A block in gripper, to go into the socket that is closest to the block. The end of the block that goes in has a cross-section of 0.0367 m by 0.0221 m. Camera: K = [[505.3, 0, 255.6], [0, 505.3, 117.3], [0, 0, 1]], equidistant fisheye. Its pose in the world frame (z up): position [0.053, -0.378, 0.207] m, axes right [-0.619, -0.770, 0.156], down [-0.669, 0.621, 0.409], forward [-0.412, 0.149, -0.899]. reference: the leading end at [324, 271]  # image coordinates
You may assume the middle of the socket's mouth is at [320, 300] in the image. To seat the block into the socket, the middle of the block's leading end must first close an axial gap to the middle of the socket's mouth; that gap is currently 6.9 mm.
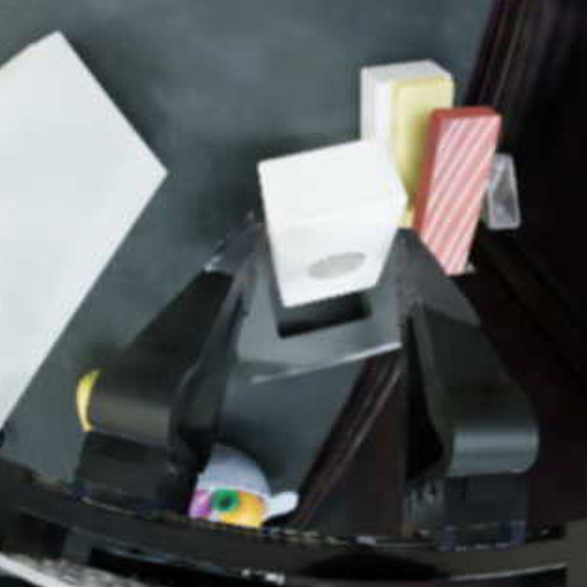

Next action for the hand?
Tilt the block's tail end 3 degrees right and 5 degrees toward the bottom of the picture, pivoting on its leading end. Shift the block 1.4 mm left and 9.9 mm toward the bottom of the picture. Then slide it straight in.
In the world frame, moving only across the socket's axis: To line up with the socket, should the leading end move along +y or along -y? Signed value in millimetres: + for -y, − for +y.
-5.4
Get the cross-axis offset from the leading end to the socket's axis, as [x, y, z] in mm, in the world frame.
[-2.5, 5.4, 8.0]
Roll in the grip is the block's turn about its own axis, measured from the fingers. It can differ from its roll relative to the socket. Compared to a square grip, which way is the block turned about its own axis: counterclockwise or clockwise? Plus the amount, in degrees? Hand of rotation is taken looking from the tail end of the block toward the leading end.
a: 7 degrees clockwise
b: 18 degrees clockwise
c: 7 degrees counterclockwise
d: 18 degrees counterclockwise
d
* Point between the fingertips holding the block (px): [331, 230]
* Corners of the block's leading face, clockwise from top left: [272, 256], [361, 236], [377, 286], [283, 308]
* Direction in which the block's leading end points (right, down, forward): [0.08, 0.61, 0.79]
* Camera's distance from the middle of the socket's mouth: 20.3 cm
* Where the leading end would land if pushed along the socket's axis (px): [322, 276]
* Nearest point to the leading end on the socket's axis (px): [321, 296]
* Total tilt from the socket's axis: 6 degrees
